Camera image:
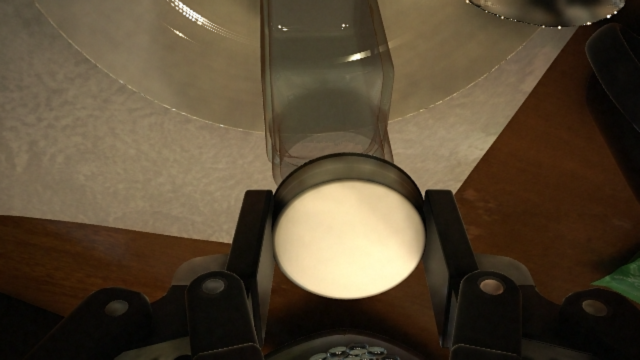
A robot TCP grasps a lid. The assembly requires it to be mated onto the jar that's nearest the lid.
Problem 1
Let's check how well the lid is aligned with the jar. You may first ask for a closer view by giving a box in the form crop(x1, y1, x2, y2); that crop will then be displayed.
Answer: crop(200, 50, 490, 340)
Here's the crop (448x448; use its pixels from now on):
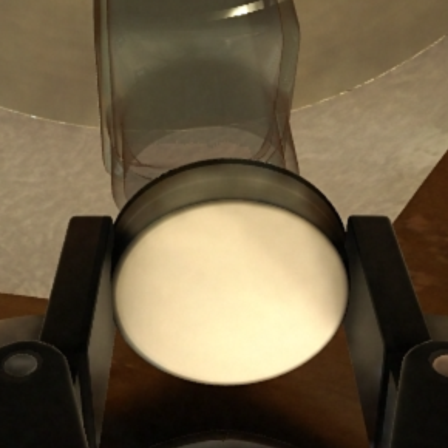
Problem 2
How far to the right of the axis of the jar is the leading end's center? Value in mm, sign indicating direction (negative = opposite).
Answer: 2.3
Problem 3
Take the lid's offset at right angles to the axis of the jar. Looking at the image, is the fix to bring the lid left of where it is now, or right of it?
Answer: The fix is to bring it left.
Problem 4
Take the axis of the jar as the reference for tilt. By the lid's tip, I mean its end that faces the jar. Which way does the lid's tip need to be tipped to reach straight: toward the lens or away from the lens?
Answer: Toward the lens, by 15°.
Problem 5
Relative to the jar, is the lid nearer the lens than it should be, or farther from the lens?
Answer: Nearer
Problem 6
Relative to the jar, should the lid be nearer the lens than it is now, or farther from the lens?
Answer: Farther
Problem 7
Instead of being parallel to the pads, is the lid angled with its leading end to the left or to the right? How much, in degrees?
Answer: Left, 1°
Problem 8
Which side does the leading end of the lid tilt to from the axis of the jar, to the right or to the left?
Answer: Right
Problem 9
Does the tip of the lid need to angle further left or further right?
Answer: Further left
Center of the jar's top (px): (205, 185)
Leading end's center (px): (226, 259)
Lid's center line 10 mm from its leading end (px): (228, 294)
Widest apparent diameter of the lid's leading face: 241 px
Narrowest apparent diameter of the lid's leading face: 193 px
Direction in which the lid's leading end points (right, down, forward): [0.00, -0.55, 0.84]
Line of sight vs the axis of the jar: 48°
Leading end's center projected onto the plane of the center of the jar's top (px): (216, 176)
